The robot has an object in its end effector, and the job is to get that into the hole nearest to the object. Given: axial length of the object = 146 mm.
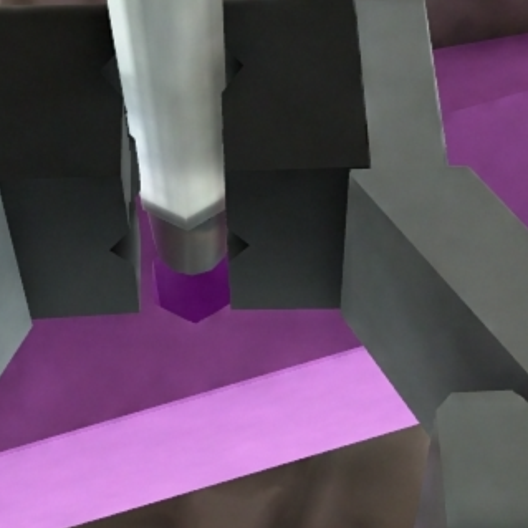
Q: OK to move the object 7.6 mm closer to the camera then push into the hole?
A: Not yet. That move goes the wrong way. Move the object 7.6 mm farther from the camera. Then push it straight in.
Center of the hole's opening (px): (194, 279)
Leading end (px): (192, 244)
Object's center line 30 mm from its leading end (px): (176, 88)
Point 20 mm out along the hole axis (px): (185, 199)
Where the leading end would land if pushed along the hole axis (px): (202, 346)
